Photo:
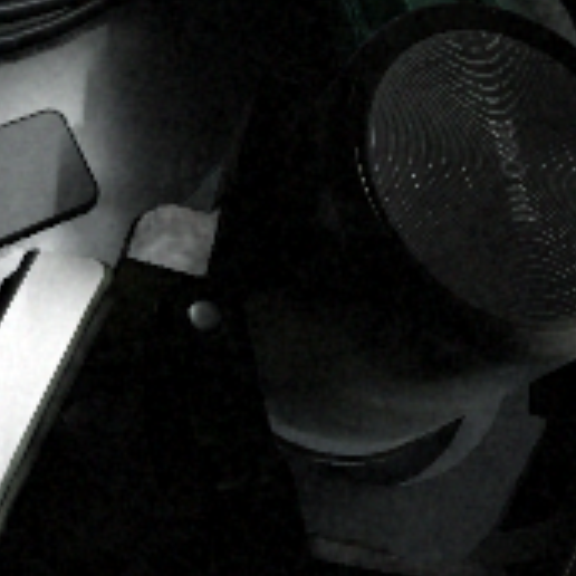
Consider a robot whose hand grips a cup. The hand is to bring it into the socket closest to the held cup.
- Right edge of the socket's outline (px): (508, 351)
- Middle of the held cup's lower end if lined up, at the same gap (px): (407, 323)
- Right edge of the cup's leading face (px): (474, 327)
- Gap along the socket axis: 13.8 mm
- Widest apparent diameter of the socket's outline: 292 px
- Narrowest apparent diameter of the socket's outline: 260 px
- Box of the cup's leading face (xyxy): [187, 171, 474, 464]
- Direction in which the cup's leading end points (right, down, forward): [-0.40, 0.41, 0.82]
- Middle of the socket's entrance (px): (381, 339)
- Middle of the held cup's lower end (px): (339, 311)
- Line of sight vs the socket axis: 28°
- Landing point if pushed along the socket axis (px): (316, 328)
